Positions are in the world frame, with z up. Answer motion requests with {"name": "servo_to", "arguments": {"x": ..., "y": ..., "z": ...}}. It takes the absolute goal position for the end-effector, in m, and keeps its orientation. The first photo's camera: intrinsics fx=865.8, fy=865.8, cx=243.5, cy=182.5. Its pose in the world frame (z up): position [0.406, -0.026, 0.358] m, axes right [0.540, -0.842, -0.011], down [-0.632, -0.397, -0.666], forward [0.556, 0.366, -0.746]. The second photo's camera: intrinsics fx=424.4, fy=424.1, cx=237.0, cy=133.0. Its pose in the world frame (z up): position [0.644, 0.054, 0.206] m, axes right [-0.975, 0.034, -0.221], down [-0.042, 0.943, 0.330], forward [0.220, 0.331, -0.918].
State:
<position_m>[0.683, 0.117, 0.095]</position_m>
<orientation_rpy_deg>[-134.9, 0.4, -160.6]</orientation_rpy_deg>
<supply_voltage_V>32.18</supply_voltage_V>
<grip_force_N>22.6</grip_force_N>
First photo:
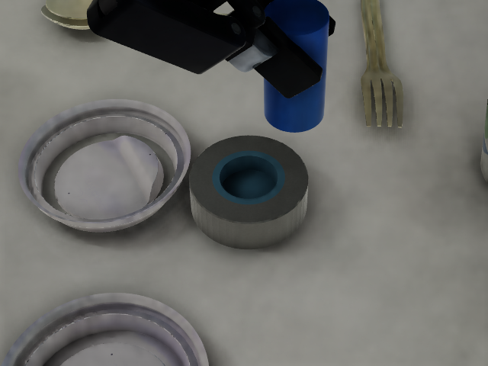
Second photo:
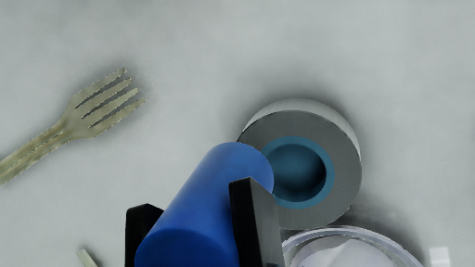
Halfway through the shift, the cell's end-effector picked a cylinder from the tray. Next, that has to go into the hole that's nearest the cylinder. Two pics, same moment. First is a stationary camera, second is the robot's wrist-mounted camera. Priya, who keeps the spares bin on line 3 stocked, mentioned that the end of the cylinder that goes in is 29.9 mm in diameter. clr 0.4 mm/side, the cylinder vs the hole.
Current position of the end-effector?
[0.683, 0.117, 0.095]
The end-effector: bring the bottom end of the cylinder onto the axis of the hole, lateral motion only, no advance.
{"name": "servo_to", "arguments": {"x": 0.665, "y": 0.132, "z": 0.095}}
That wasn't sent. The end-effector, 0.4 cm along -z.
{"name": "servo_to", "arguments": {"x": 0.683, "y": 0.117, "z": 0.091}}
